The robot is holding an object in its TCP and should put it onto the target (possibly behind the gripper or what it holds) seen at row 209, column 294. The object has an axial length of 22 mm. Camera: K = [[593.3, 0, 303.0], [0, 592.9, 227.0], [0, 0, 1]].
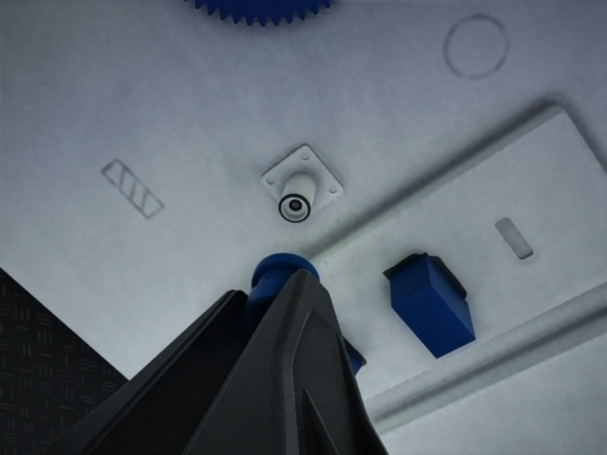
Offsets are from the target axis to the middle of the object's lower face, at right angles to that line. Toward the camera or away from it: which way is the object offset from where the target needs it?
Away
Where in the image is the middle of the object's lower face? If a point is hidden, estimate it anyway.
[286, 280]
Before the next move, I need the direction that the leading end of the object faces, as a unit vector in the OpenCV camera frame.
[0.13, -0.49, 0.86]
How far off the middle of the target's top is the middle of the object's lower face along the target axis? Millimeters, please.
29 mm
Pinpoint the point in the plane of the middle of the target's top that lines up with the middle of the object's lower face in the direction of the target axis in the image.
[303, 217]
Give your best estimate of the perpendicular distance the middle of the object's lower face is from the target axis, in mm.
3 mm
